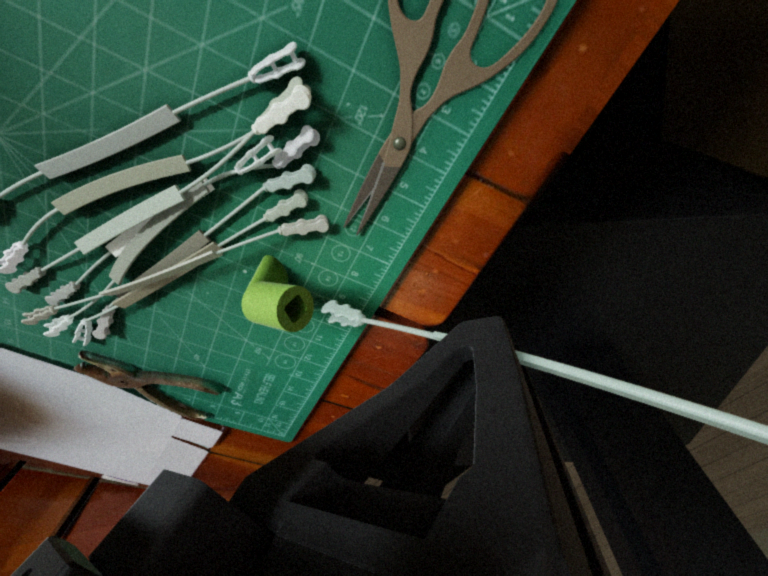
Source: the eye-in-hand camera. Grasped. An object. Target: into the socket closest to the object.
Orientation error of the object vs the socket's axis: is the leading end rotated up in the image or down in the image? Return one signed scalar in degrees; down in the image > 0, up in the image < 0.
-5

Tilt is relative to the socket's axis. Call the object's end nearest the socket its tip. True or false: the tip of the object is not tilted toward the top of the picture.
False

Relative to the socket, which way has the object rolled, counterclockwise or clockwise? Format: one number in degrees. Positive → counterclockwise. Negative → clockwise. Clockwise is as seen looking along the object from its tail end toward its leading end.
1

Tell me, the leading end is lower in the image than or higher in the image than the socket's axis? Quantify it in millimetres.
Higher, 3 mm

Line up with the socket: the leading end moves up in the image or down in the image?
Down

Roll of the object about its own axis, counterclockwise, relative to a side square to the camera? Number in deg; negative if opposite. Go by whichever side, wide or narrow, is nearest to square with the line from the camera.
-34

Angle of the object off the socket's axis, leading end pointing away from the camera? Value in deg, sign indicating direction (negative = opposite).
11

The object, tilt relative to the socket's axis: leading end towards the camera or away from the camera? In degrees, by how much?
Away, 11°
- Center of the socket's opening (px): (296, 309)
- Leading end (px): (328, 310)
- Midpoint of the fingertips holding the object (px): (489, 336)
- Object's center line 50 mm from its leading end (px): (386, 329)
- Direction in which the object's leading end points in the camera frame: [-0.65, -0.13, 0.75]
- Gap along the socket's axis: 28 mm
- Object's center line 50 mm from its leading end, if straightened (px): (401, 323)
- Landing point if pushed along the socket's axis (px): (297, 305)
